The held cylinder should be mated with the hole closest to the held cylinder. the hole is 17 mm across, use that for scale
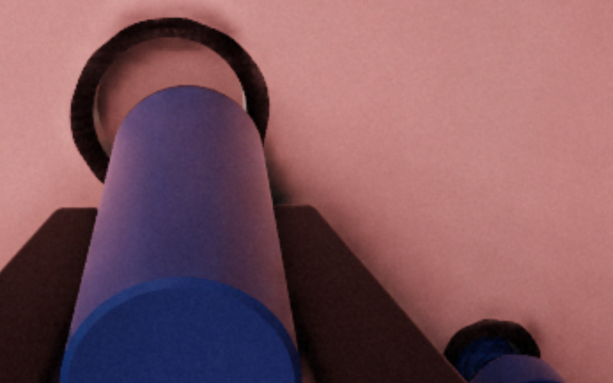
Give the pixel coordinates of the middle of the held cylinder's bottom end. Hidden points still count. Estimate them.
(188, 156)
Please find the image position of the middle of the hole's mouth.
(170, 114)
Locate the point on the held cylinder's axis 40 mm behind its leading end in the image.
(183, 326)
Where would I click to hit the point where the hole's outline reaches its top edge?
(168, 36)
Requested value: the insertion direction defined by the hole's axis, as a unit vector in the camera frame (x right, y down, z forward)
[-0.11, -0.23, 0.97]
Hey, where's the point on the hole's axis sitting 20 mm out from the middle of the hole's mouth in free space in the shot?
(170, 147)
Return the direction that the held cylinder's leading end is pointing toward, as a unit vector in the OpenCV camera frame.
[-0.08, -0.35, 0.93]
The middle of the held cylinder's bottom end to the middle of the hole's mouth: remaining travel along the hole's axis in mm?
Can't tell exactly when looking along the axis: roughly 6 to 20 mm. A look from the side would help.
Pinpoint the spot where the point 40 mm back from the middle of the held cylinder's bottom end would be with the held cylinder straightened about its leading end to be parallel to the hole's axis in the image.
(196, 263)
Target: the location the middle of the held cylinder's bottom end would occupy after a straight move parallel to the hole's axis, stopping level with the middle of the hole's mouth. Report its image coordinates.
(187, 142)
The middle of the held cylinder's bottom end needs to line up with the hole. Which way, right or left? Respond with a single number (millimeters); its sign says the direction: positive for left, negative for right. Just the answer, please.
1.8
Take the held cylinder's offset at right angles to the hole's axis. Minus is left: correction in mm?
-1.8 mm
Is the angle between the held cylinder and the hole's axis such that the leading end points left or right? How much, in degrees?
Right, 1°
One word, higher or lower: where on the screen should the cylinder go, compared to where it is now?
higher
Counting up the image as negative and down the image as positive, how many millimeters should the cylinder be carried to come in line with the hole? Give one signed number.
-3.2 mm
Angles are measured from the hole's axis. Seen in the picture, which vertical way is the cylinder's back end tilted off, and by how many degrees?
Down, 7°
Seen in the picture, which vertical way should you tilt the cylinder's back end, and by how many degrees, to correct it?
Up, 7°
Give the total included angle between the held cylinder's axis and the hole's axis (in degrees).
7°
